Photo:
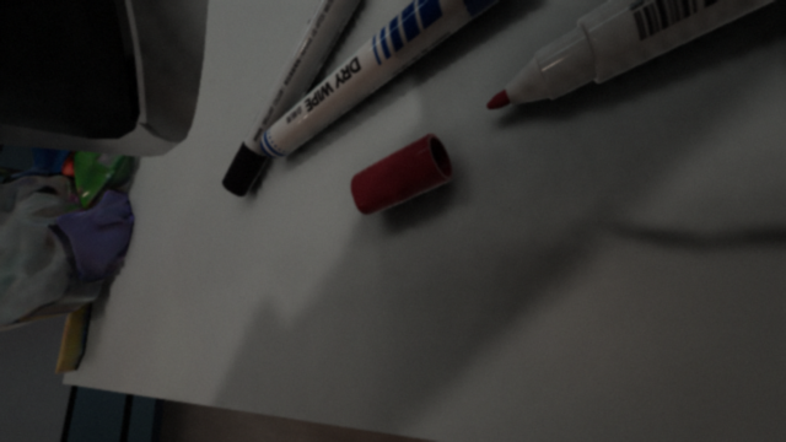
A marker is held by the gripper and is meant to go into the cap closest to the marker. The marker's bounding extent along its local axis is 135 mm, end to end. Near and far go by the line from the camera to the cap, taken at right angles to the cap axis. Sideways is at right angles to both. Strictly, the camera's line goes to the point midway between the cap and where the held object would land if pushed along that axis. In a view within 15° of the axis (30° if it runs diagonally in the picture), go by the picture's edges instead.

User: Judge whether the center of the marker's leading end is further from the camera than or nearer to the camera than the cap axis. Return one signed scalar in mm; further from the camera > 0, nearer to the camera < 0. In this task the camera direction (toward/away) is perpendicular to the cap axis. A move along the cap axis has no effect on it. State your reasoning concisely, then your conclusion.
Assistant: Leading end at (486, 107), cap at (441, 156)
Gap along the axis ≈ 15.1 mm
Pushed straight in, it lands at (439, 133)
Its miss has a component of 8.1 px further from the camera
Scale that way ≈ 1.06 px/mm
Offset = 8.1 / 1.06 = 7.6 mm
Answer: +7.6
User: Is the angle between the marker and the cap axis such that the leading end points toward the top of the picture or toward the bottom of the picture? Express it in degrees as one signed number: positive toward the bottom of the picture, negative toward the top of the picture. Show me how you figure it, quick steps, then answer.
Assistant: Leading end at (486, 107)
30 mm back along its center line: (624, 33)
If it were straight, that would be at (622, 34)
The difference has a component of 0.1 px toward the bottom of the picture
At about 4.86 px/mm, that's 0.1 / 4.86 = 0.0 mm
Its back end leans asin(0.0 / 30) = 0° that way
Answer: 0
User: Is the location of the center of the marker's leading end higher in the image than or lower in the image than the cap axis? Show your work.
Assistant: Leading end at (486, 107), cap at (441, 156)
Gap along the axis ≈ 15.1 mm
Pushed straight in, it lands at (439, 133)
Its miss has a component of 21.9 px toward the top of the picture
Scale that way ≈ 3.39 px/mm
Offset = 21.9 / 3.39 = 6.5 mm
Answer: higher
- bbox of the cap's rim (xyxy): [430, 137, 451, 176]
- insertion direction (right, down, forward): [-0.78, 0.29, 0.55]
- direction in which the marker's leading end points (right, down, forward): [-0.76, 0.27, 0.58]
